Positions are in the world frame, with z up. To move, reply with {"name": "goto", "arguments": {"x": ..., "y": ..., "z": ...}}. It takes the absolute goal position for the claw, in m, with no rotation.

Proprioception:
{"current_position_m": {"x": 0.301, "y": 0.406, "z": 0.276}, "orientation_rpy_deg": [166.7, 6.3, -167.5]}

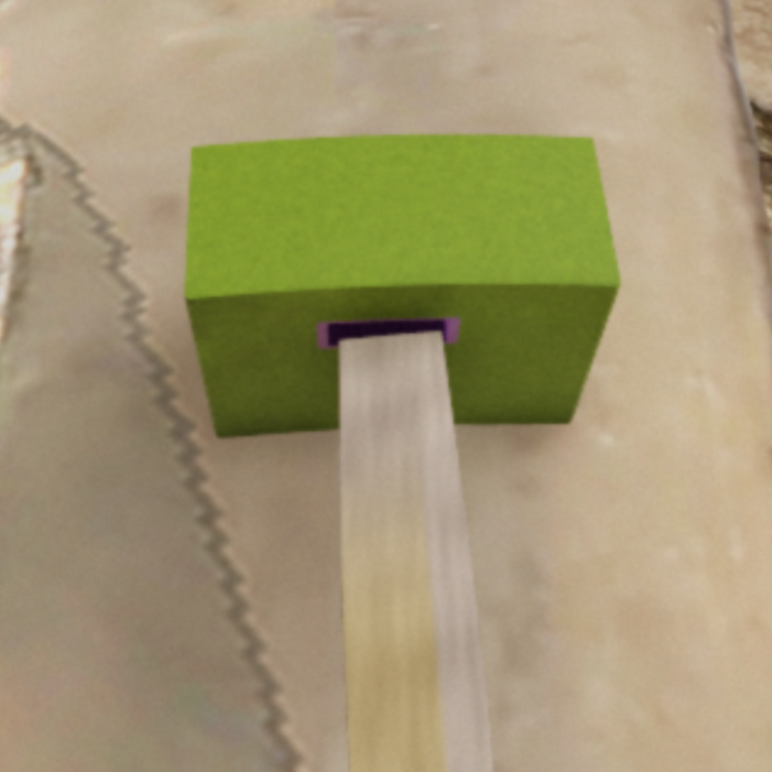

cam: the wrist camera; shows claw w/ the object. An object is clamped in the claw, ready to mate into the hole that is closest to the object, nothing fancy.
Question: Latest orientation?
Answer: [166.7, 6.3, -167.5]
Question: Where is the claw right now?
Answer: {"x": 0.301, "y": 0.406, "z": 0.276}
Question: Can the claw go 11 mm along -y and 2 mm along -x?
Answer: {"name": "goto", "arguments": {"x": 0.299, "y": 0.395, "z": 0.276}}
